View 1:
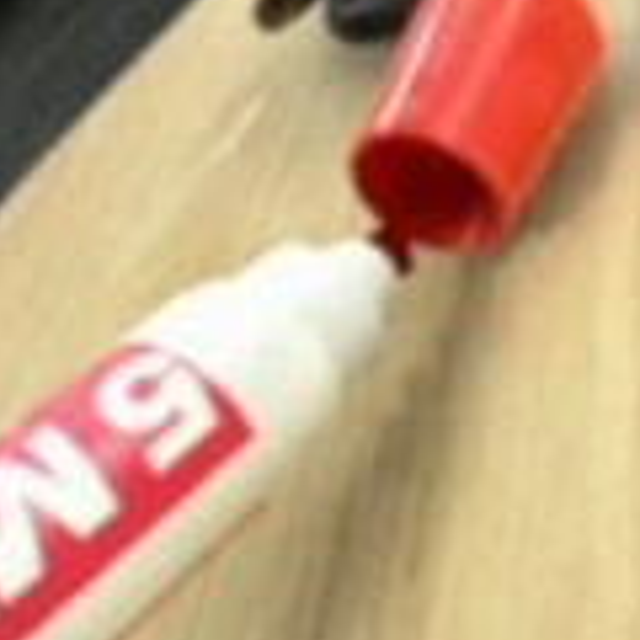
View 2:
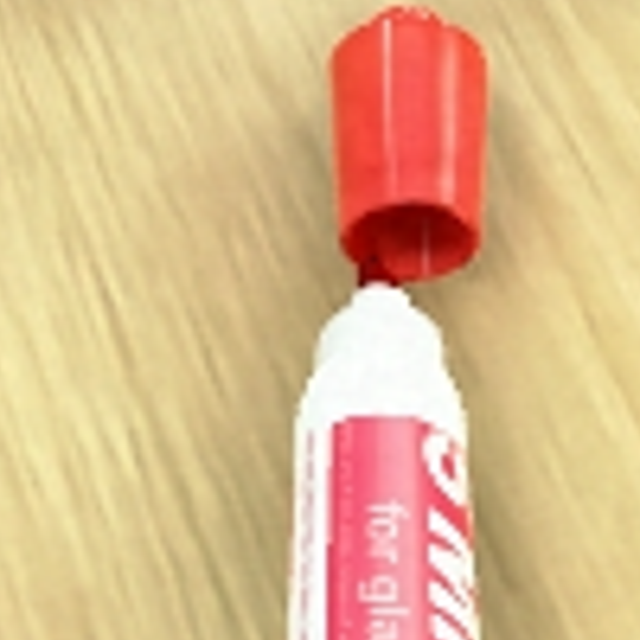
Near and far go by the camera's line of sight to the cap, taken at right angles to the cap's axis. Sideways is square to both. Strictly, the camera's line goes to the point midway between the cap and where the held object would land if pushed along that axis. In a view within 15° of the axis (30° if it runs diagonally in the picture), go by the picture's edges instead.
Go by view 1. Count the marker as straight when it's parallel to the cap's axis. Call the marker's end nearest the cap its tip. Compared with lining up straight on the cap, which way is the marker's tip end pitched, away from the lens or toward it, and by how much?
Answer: Away from the lens, 6°
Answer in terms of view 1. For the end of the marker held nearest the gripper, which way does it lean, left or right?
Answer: left
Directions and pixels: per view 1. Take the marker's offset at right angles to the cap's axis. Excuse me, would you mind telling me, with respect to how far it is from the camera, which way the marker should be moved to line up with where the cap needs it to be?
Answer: Nearer the camera
